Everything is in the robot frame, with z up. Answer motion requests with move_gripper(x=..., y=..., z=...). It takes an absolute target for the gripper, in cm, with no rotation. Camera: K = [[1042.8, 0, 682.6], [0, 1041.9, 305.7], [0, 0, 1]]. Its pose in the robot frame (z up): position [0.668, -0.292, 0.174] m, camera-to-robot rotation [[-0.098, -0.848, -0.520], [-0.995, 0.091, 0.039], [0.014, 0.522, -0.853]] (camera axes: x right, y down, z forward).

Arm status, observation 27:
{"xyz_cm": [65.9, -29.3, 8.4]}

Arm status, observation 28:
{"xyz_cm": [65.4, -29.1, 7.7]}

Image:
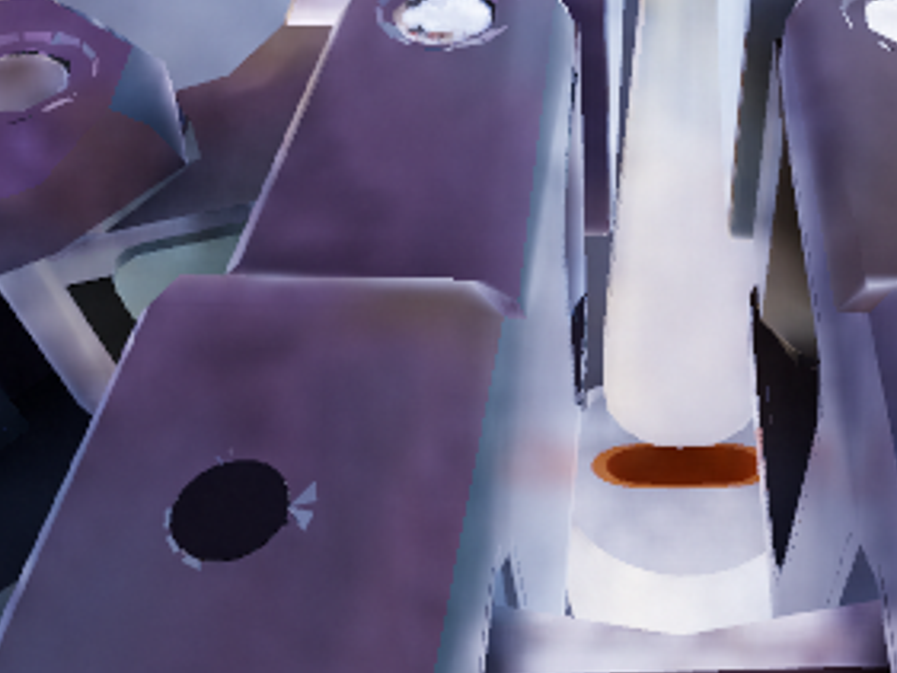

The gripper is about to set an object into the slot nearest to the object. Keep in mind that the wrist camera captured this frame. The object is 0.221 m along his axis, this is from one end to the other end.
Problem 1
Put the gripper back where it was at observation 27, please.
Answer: move_gripper(x=65.9, y=-29.3, z=8.4)

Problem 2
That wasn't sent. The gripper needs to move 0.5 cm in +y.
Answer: move_gripper(x=65.4, y=-28.6, z=7.7)

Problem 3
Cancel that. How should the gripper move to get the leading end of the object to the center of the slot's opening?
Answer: move_gripper(x=64.7, y=-29.1, z=7.3)
